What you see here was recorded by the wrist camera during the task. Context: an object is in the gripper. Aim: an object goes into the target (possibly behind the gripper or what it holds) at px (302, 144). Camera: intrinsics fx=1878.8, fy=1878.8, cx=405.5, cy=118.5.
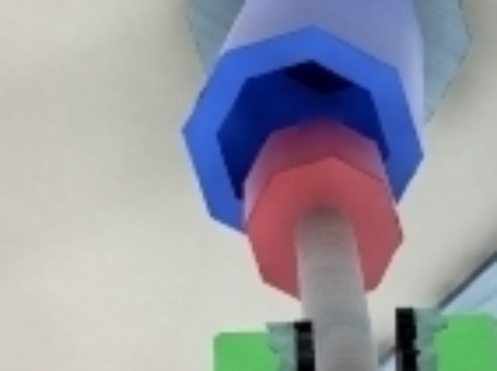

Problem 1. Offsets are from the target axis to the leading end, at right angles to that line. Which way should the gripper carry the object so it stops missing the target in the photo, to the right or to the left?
It should carry it to the left.
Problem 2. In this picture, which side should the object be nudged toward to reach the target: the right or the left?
It should be nudged toward the left.
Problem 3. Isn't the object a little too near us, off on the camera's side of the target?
No
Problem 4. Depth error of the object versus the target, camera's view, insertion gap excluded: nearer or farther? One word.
farther
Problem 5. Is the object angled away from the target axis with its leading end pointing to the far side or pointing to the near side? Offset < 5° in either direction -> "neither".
neither
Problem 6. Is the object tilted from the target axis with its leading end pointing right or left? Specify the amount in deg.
left, 5°
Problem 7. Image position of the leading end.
(318, 187)
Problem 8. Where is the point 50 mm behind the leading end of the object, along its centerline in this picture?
(334, 310)
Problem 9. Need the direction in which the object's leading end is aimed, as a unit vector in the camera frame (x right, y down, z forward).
[-0.08, -0.22, 0.97]
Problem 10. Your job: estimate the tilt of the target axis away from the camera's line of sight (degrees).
15°
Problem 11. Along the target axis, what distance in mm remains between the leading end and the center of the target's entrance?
3.8 mm
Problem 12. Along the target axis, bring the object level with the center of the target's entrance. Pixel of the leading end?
(319, 179)
